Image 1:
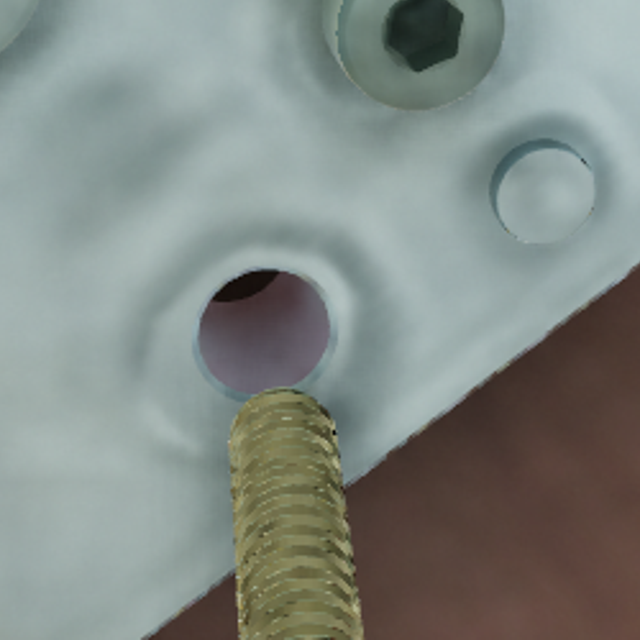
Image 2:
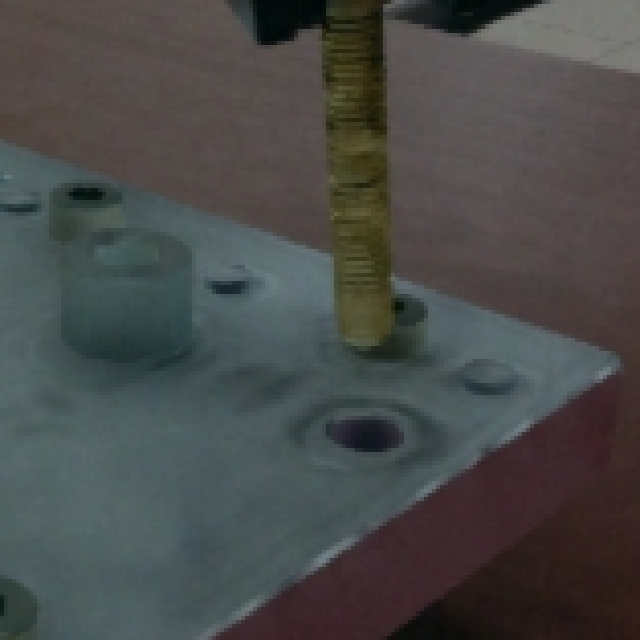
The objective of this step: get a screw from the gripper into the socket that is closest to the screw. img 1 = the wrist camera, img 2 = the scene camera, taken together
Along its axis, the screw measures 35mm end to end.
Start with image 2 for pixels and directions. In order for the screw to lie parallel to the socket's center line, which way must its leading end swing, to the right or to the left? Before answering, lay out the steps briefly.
Leading end at [366, 337]
20 mm back along its center line: [356, 117]
If it were straight, that would be at [381, 109]
The difference has a component of 24.3 px to the left
At about 12.77 px/mm, that's 24.3 / 12.77 = 1.9 mm
Its tail end leans asin(1.9 / 20) = 5° that way, so its leading end points to the right
Final answer: Left
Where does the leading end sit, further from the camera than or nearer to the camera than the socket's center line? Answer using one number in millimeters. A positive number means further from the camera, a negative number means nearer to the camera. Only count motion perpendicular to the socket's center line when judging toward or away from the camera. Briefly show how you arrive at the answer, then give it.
Image 2: leading end at [366, 337], socket at [367, 431]
Image 1: leading end at [281, 424], socket at [265, 335]
Let g be the gap along the axis, d the offset away from image 2's camera, and s the offset to the right in image 2
s ≈ -0.6 mm
In image 2 it looks 7.8 mm out along the axis: 0.88 g + 0.48 d = 7.8
In image 1 it looks 4.0 mm out along the axis: 0.43 g - 0.7 d + 0.57 s = 4.0
Solving: g = 9.2 mm, d = -0.6 mm
Final answer: -0.6
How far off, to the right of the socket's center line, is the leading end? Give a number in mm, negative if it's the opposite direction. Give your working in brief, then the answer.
Leading end at [366, 337], socket at [367, 431]
Gap along the axis ≈ 9.2 mm
Pushed straight in, it lands at [360, 434]
Its miss has a component of 6.7 px to the left
Scale that way ≈ 11.68 px/mm
Offset = 6.7 / 11.68 = 0.6 mm
Final answer: -0.6
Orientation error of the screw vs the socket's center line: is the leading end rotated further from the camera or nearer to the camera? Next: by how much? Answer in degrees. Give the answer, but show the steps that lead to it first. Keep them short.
If it were straight, the screw would be seen about 64° from end-on
It's seen about 59° from end-on
Its tail end leans 64 - 59 = 5° nearer to the camera, so its leading end points further from the camera
Final answer: Further, 5°
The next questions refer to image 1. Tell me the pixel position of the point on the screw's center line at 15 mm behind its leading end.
[299, 607]
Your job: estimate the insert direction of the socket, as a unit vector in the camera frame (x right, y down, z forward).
[-0.19, -0.22, 0.96]
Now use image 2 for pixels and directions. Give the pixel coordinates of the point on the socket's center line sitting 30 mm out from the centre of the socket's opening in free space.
[389, 97]
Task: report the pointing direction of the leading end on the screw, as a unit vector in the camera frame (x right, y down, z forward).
[0.06, 0.88, 0.47]
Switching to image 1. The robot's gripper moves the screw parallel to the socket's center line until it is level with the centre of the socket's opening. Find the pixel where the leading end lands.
[250, 342]
